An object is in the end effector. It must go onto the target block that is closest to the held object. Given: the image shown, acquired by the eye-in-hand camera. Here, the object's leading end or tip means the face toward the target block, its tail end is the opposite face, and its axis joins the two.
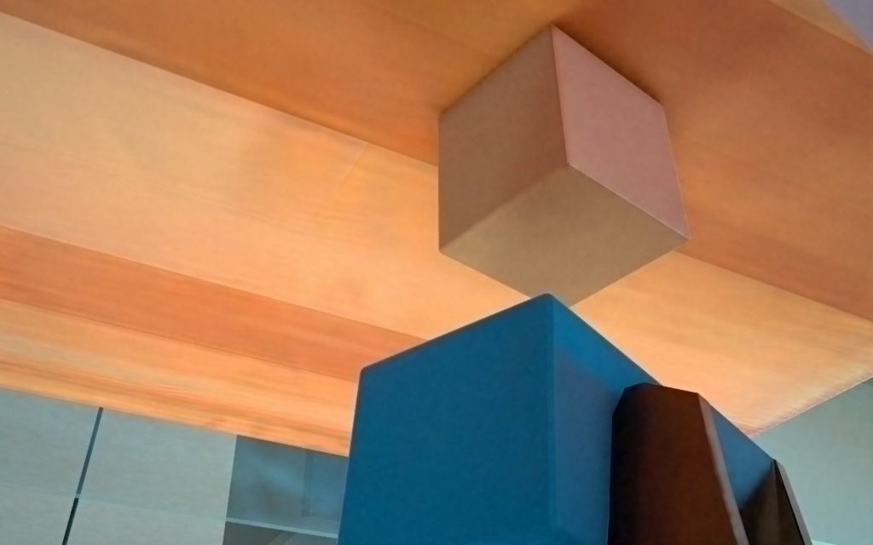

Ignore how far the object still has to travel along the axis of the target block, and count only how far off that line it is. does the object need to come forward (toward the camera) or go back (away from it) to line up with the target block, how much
back, 1.2 mm
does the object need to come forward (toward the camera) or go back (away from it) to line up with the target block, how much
back, 1.2 mm
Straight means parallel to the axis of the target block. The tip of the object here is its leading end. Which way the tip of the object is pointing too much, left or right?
It points too much to the right.
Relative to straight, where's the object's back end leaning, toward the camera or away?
It's leaning toward the camera.
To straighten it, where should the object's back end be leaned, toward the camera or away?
It should be leaned away from the camera.
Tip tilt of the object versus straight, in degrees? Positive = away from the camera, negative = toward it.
+3°
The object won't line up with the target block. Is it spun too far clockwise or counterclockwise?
It's spun 9° too far clockwise.
